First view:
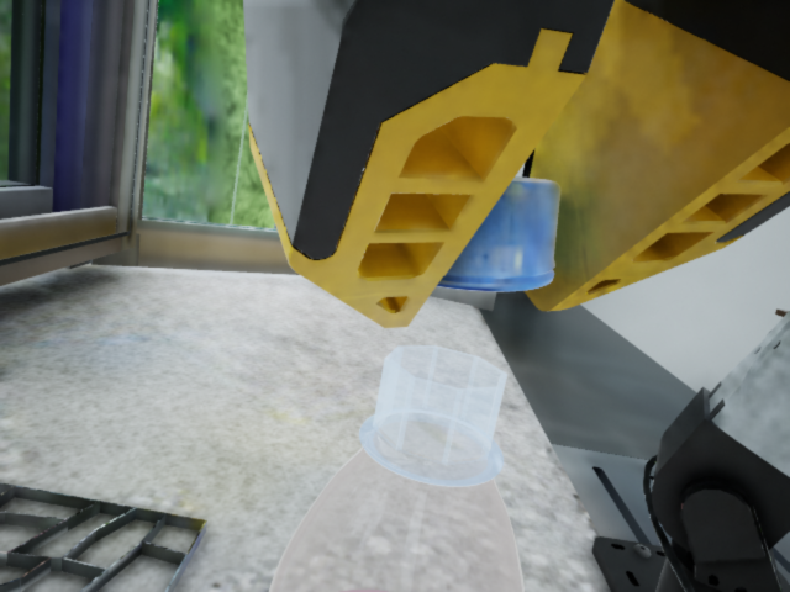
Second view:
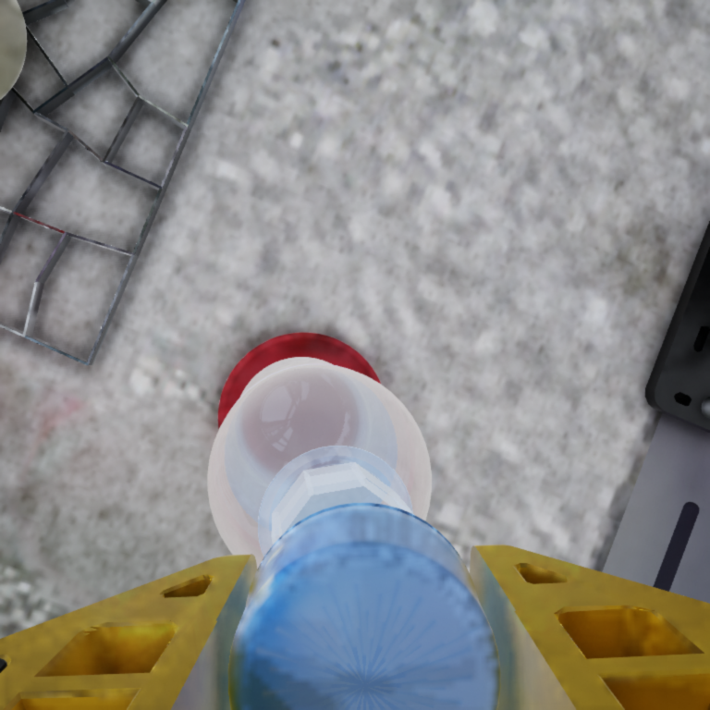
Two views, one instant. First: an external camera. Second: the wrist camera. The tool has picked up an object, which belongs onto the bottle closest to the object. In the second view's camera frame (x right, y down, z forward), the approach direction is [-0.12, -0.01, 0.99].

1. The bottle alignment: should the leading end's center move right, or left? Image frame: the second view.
Right
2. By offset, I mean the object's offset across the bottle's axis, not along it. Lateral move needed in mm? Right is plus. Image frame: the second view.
0.7 mm
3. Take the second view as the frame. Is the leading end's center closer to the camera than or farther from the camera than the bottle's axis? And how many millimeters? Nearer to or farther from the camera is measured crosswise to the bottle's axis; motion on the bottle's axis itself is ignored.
Farther, 1.7 mm
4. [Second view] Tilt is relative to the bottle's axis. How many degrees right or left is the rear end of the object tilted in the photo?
6° left.
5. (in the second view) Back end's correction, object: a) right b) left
a
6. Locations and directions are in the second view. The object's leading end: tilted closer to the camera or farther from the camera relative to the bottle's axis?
Farther
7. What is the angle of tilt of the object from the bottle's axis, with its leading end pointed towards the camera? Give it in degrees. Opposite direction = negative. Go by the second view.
-3
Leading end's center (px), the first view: (470, 272)
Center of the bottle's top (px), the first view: (447, 366)
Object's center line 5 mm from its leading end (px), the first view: (472, 248)
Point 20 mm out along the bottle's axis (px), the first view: (465, 274)
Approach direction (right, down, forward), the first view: [-0.17, 0.96, 0.22]
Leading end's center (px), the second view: (362, 614)
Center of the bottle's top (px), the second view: (346, 553)
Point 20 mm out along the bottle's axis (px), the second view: (362, 599)
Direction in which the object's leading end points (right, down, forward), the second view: [0.00, 0.01, 1.00]
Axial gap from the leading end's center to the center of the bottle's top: 20.8 mm
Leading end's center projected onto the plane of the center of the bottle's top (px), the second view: (346, 564)
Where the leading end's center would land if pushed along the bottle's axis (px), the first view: (450, 369)
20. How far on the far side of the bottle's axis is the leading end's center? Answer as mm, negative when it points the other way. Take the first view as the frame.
-1.7
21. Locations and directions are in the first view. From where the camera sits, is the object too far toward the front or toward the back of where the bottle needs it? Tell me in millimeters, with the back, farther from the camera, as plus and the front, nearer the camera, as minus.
-1.7 mm
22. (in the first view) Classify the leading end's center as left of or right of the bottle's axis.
Right
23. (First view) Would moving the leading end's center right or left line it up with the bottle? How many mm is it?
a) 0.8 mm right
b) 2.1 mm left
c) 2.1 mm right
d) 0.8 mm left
d
